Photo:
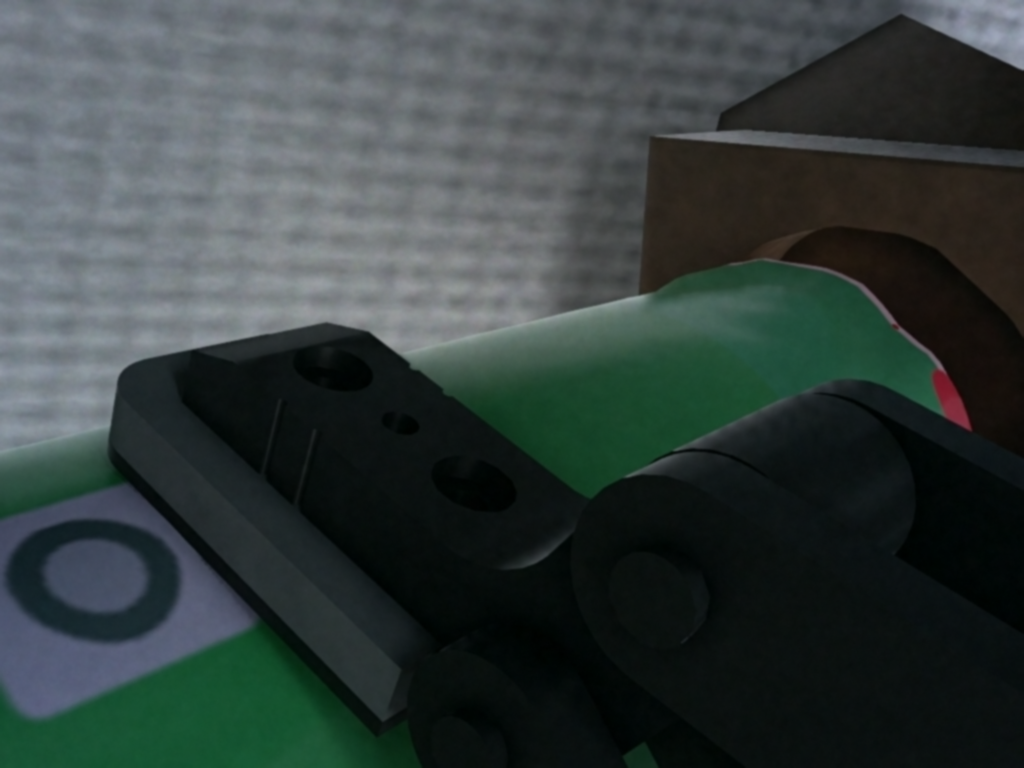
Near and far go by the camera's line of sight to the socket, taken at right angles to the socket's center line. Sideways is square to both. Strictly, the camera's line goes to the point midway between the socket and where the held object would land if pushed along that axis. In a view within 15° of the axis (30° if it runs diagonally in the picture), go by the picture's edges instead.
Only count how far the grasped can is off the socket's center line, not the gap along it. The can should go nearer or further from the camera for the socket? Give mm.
Nearer, 4.8 mm.
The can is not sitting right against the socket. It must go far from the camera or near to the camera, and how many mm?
Near to the camera, by 4.8 mm.
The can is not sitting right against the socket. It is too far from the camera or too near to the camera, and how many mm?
Too far from the camera, by 4.8 mm.
